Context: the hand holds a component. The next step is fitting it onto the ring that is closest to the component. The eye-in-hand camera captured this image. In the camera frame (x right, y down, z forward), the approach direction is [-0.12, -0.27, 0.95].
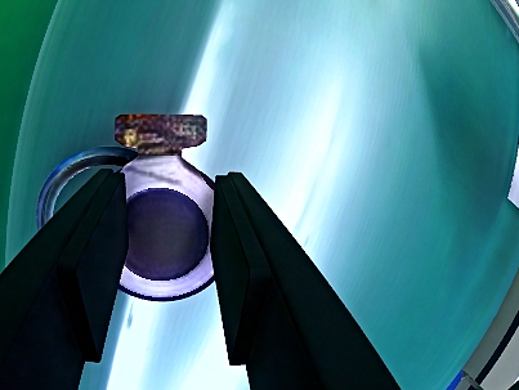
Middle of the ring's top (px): (107, 227)
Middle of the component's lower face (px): (159, 211)
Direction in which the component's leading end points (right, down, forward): [-0.05, -0.24, 0.97]
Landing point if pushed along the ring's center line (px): (159, 206)
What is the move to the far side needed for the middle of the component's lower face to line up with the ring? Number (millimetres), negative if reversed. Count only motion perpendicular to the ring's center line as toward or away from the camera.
10
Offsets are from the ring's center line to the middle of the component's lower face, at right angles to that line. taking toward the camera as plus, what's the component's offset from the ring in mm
+10 mm
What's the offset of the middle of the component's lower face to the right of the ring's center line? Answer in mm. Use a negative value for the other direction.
14
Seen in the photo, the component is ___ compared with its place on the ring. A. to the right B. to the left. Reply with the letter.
A
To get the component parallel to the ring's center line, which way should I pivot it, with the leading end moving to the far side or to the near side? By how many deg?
1° to the near side
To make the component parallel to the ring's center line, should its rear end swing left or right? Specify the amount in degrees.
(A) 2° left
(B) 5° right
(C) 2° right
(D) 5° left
B
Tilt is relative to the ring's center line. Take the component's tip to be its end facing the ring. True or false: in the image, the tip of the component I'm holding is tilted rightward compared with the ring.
True
